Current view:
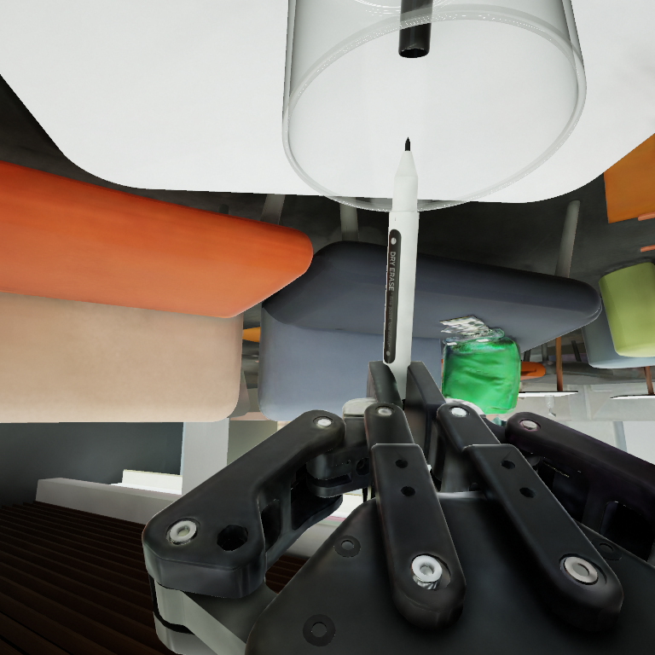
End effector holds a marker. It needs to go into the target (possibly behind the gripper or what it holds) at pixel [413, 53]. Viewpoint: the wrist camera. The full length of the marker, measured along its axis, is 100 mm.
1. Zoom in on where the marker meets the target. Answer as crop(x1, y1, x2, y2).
crop(300, 10, 510, 220)
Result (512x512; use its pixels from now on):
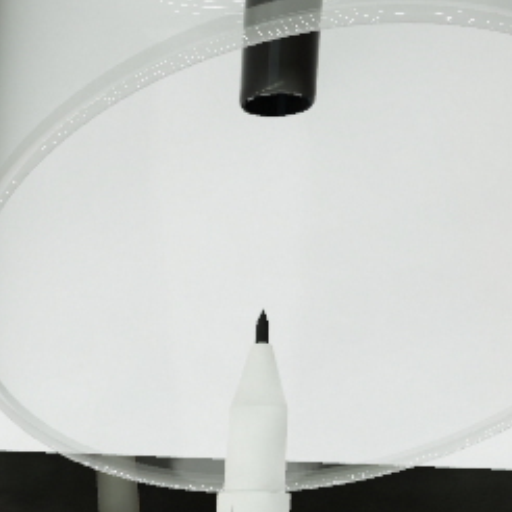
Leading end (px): (263, 307)
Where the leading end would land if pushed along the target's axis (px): (274, 105)
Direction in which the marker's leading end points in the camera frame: [0.02, -0.98, -0.20]
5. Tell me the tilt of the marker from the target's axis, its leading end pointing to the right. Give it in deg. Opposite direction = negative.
0
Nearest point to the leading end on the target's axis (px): (265, 307)
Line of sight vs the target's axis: 73 degrees
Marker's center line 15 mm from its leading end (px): (257, 417)
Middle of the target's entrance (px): (276, 104)
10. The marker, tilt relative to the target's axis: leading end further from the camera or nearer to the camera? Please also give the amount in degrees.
5 degrees further
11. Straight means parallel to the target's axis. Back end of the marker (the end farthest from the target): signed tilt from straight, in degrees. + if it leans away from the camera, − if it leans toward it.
-5°
